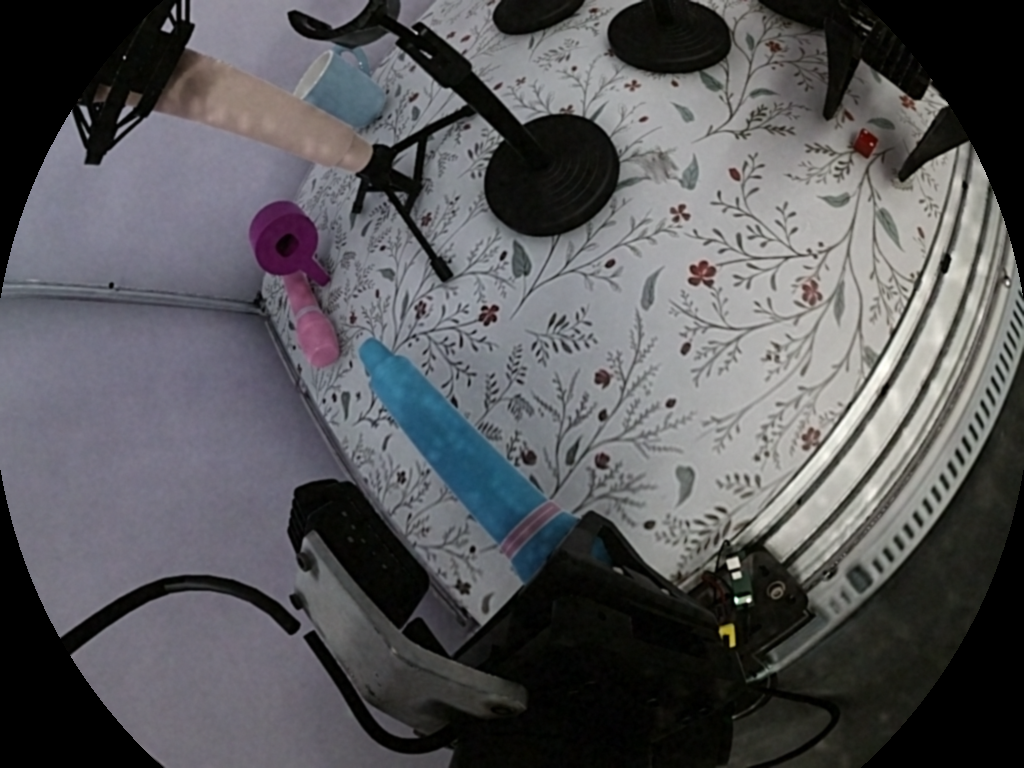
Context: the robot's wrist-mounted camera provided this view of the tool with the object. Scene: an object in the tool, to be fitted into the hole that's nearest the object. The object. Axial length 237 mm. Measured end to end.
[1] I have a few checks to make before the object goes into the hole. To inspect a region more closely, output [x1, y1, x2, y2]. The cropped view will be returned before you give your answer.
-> [180, 180, 440, 440]
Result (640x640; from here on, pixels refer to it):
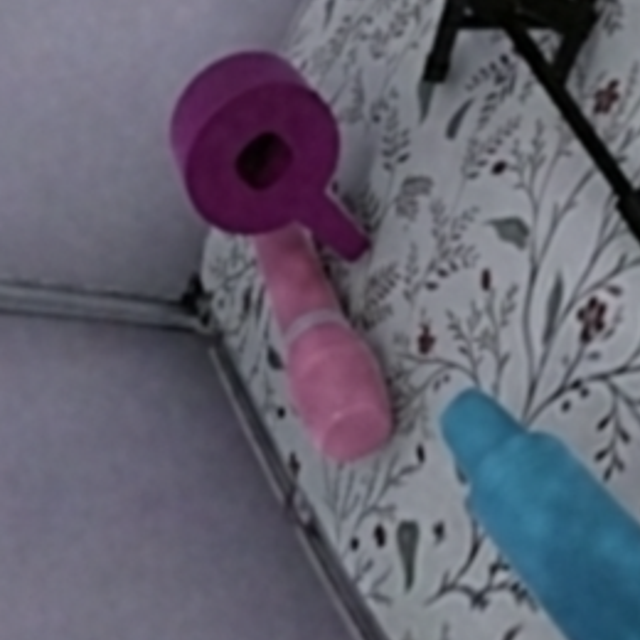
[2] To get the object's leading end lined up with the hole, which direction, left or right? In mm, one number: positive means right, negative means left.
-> -8.4
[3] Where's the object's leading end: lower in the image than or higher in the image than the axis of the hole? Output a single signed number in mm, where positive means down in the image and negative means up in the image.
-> -4.3
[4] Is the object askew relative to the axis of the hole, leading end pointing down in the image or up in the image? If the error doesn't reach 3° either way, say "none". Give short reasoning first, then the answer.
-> Leading end at (463, 411)
50 mm back along its center line: (545, 511)
If it were straight, that would be at (551, 523)
The difference has a component of 12.1 px up in the image
At about 2.03 px/mm, that's 12.1 / 2.03 = 6.0 mm
Its rear end leans asin(6.0 / 50) = 7° that way, so its leading end points down in the image
Answer: Down
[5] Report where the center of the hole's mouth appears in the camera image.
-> (264, 161)
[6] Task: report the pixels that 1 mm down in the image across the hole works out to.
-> 1.8
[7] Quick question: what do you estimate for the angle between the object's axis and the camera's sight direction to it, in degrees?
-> 42°
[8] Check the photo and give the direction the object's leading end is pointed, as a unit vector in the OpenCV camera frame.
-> [-0.67, -0.58, 0.46]
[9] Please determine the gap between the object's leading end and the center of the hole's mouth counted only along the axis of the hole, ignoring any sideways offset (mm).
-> 201.8 mm
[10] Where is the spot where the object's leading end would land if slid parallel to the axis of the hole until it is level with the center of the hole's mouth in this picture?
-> (276, 144)
